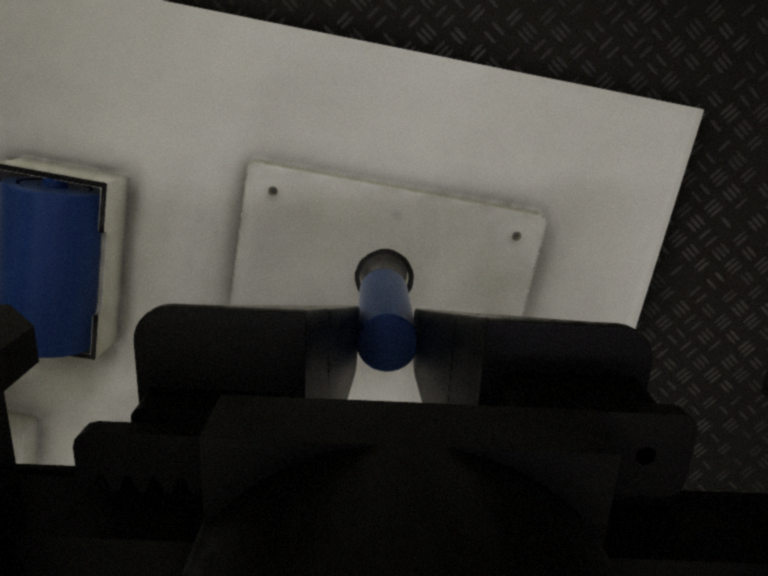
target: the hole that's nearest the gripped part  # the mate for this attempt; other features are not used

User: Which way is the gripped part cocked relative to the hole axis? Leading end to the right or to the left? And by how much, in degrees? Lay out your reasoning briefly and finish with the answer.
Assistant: Leading end at (383, 291)
30 mm back along its center line: (385, 320)
If it were straight, that would be at (384, 320)
The difference has a component of 1.1 px to the right
At about 3.49 px/mm, that's 1.1 / 3.49 = 0.3 mm
Its rear end leans asin(0.3 / 30) = 1° that way, so its leading end points to the left
So: left, 1 deg

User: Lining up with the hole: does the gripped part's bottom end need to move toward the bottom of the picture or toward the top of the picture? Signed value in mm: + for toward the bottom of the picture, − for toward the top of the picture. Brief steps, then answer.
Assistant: Leading end at (383, 291), hole at (384, 277)
Gap along the axis ≈ 26.2 mm
Pushed straight in, it lands at (382, 271)
Its miss has a component of 6.5 px toward the top of the picture
Scale that way ≈ 2.59 px/mm
Offset = 6.5 / 2.59 = 2.5 mm
So: 2.5
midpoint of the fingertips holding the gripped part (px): (389, 320)
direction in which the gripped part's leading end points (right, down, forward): [-0.02, -0.27, 0.96]
